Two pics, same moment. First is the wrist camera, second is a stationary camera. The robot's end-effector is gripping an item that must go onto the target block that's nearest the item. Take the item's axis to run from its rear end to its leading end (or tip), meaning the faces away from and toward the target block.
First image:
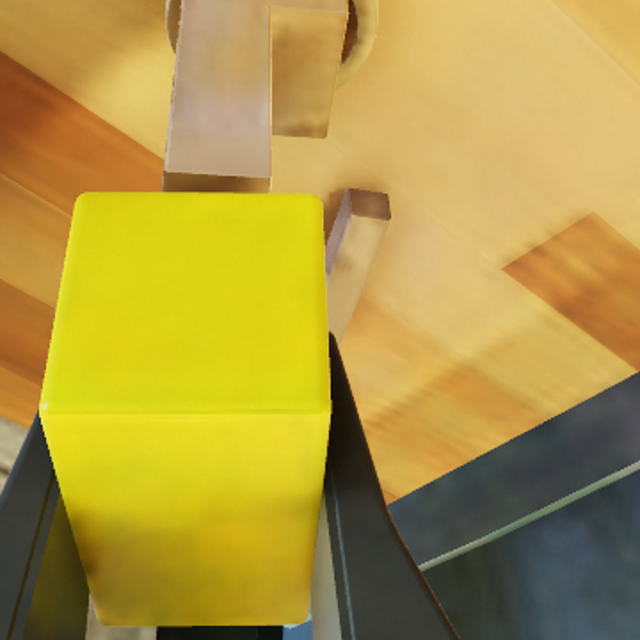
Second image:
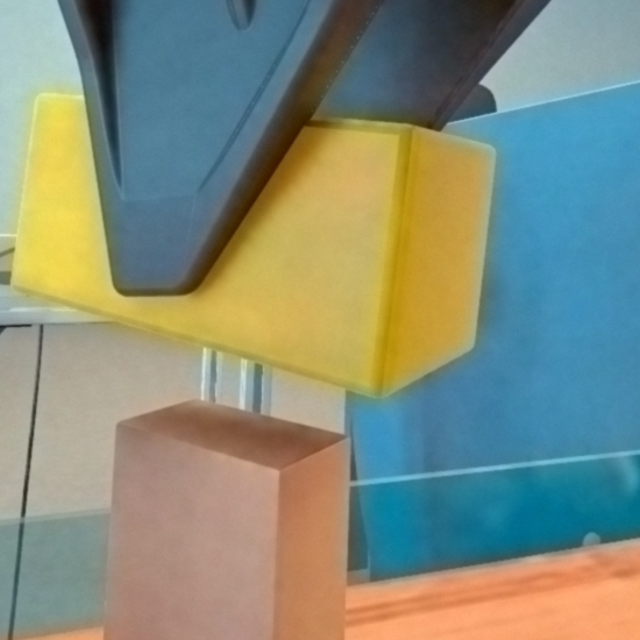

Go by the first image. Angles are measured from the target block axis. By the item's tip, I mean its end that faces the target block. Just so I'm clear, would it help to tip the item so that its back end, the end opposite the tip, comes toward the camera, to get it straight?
Yes
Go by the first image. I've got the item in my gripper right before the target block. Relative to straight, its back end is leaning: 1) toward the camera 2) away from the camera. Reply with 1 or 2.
2
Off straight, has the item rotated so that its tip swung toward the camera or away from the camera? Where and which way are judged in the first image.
Toward the camera
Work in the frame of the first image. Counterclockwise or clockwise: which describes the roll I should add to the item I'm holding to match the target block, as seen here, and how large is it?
Clockwise, 4°.
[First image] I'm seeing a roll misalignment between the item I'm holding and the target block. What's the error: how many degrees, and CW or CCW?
4° CCW
